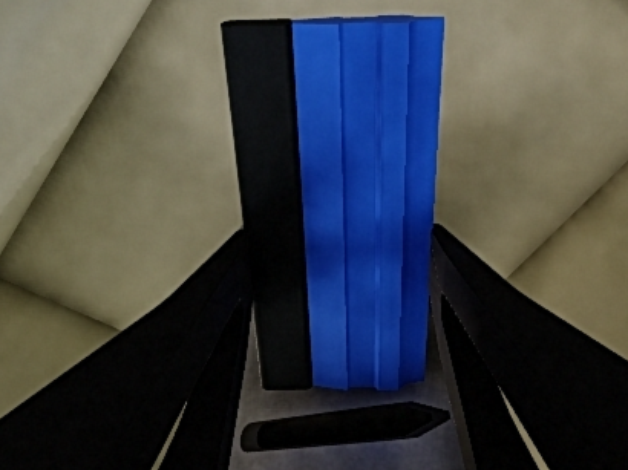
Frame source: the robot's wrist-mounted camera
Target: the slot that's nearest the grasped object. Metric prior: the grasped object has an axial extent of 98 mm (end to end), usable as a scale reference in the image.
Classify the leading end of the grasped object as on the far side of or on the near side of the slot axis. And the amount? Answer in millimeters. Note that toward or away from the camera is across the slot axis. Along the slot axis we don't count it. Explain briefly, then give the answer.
Leading end at (342, 380), slot at (343, 426)
Gap along the axis ≈ 4.0 mm
Pushed straight in, it lands at (344, 390)
Its miss has a component of 34.1 px to the far side
Scale that way ≈ 4.23 px/mm
Offset = 34.1 / 4.23 = 8.1 mm
=> 8.1 mm to the far side

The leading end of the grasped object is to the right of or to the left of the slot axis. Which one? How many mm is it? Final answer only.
2.3 mm right

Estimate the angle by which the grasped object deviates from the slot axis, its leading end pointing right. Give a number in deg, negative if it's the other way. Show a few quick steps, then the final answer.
Leading end at (342, 380)
50 mm back along its center line: (337, 224)
If it were straight, that would be at (307, 227)
The difference has a component of 30.4 px right
At about 4.47 px/mm, that's 30.4 / 4.47 = 6.8 mm
Its back end leans asin(6.8 / 50) = 8° that way, so its leading end points left
=> -8

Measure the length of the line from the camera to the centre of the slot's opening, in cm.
14.6 cm
